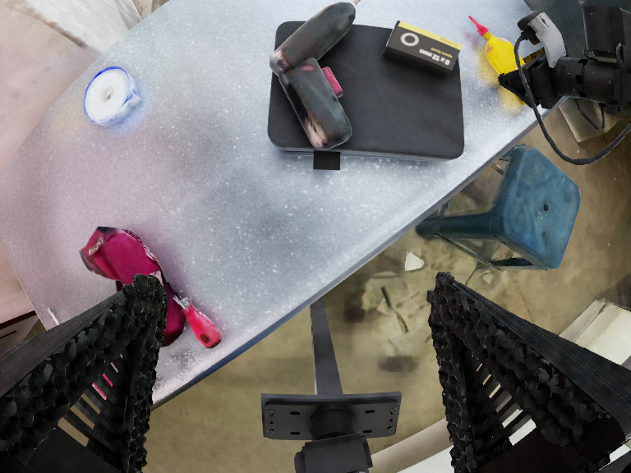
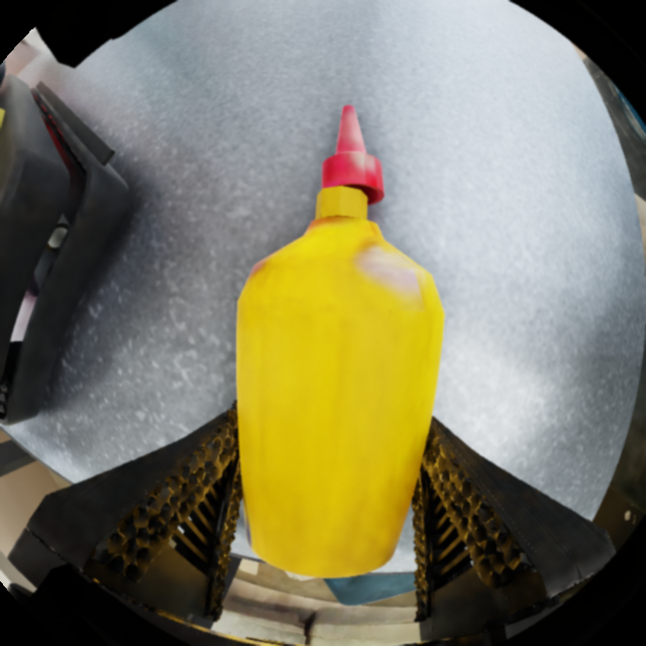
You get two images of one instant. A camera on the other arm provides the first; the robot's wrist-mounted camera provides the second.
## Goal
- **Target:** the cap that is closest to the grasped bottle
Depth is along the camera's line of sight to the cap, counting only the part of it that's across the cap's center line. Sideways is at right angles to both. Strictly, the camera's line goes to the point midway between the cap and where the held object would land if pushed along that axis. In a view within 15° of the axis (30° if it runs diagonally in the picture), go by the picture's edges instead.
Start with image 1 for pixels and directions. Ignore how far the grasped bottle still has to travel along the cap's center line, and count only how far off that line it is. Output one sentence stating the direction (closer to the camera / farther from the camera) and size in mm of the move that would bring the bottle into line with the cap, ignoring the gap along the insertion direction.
Move it 4.6 mm farther from the camera.

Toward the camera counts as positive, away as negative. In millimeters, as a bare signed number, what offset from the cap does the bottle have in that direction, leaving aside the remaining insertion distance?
4.6
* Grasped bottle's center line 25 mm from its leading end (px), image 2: (337, 276)
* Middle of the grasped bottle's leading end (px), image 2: (342, 196)
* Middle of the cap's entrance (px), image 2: (353, 195)
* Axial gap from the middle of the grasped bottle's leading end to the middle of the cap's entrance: 1.4 mm

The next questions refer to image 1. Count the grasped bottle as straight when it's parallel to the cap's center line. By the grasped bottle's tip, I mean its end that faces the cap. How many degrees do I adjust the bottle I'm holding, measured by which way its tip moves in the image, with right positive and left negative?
-3°

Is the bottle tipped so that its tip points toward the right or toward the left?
Its tip points toward the right.
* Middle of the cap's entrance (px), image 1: (485, 33)
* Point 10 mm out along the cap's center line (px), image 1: (489, 37)
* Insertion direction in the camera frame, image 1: [-0.65, -0.75, -0.09]
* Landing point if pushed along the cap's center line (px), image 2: (342, 191)
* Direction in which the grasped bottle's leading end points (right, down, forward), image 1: [-0.61, -0.78, -0.11]
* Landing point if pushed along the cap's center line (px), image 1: (485, 33)
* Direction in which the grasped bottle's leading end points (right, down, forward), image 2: [0.07, -1.00, -0.05]
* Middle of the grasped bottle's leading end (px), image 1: (485, 33)
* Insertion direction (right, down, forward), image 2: [0.01, -1.00, -0.02]

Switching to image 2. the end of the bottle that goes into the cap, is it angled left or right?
right
